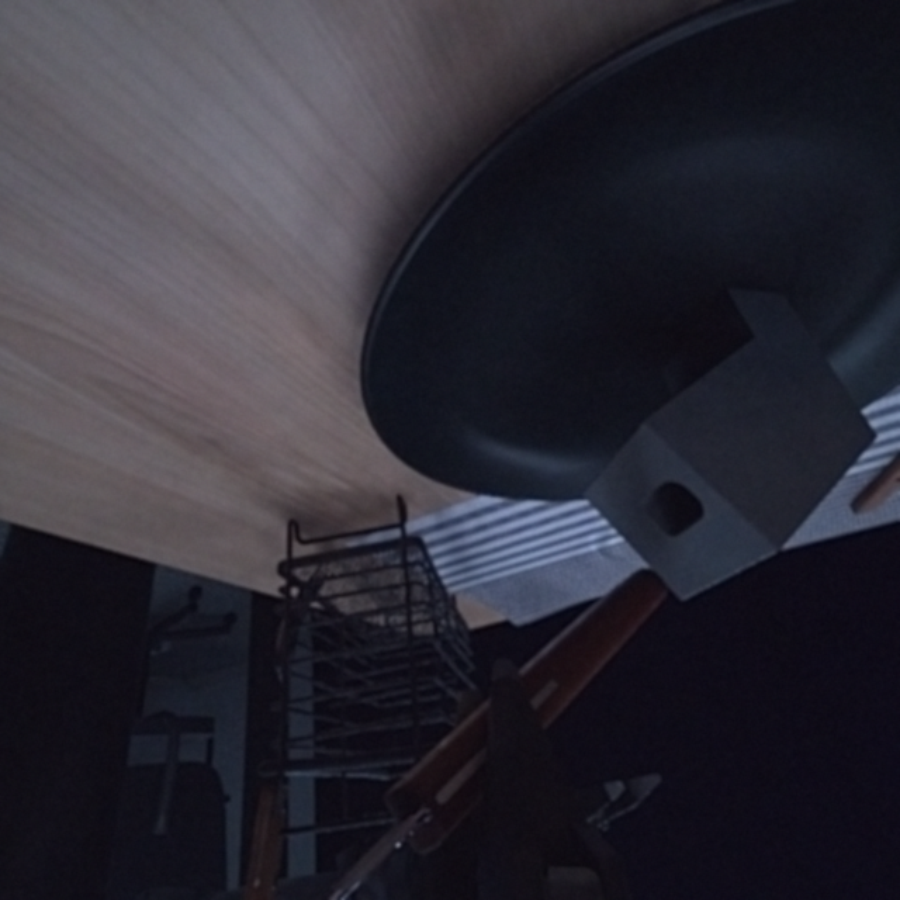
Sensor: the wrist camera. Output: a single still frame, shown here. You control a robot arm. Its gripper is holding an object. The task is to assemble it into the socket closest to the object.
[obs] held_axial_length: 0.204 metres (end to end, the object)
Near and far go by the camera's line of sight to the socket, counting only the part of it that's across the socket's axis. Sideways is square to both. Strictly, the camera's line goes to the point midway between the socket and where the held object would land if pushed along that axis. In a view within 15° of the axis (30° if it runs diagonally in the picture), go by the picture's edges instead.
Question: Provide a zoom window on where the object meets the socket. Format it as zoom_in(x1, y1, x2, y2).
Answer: zoom_in(420, 370, 830, 780)
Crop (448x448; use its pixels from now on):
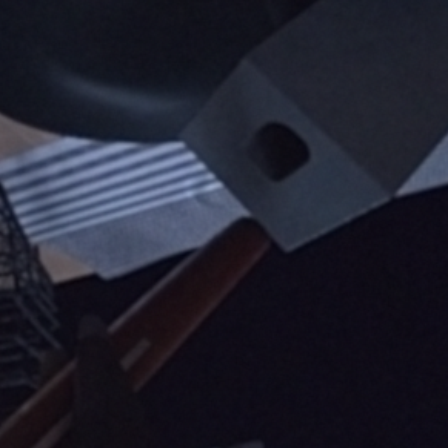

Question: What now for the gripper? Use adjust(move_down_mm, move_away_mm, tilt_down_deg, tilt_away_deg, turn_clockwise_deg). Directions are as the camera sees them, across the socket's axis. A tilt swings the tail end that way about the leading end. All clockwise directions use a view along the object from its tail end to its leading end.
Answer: adjust(-10.2, -25.2, 1, 22, 0)
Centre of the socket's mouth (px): [275, 150]
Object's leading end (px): [243, 238]
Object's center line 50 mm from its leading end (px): [149, 330]
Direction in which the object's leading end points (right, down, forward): [0.66, -0.21, 0.72]
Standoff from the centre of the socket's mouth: 9 mm
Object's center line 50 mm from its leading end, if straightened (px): [118, 361]
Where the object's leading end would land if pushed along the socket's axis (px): [263, 218]
